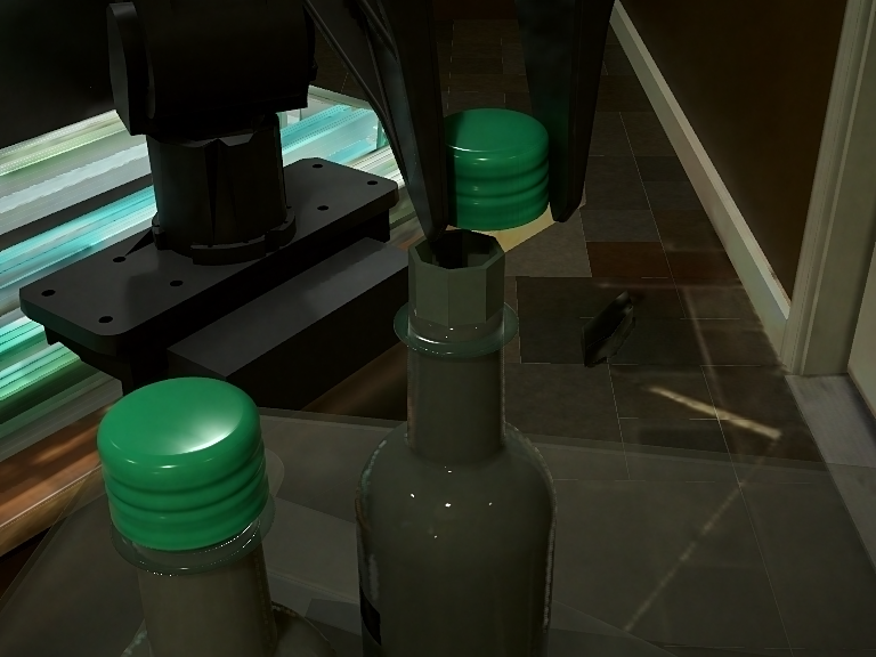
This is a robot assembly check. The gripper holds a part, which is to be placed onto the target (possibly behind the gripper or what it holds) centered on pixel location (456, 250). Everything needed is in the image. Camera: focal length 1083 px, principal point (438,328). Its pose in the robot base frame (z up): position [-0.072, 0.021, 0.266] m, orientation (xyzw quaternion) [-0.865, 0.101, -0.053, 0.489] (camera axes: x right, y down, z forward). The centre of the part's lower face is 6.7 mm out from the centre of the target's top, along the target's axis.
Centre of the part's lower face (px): (487,202)
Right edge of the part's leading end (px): (548,201)
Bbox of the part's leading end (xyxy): [426, 175, 548, 232]
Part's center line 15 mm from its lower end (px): (486,136)
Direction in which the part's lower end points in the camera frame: [0.04, 0.83, 0.56]
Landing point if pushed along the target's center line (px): (487,231)
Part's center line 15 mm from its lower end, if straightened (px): (488,135)
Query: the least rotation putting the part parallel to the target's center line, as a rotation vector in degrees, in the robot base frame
[-3, 2, 0]
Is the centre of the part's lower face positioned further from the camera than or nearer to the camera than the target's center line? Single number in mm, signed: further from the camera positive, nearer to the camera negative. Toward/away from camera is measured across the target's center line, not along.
9
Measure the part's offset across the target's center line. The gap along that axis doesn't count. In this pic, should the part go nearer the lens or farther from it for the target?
Nearer
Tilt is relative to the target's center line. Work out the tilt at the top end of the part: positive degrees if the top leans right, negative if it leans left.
-2°
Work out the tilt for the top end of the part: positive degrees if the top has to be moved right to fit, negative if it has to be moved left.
+2°
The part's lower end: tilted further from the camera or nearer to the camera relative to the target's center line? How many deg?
Further, 3°
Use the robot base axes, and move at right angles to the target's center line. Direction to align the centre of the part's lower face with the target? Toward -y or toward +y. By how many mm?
-y, 7 mm
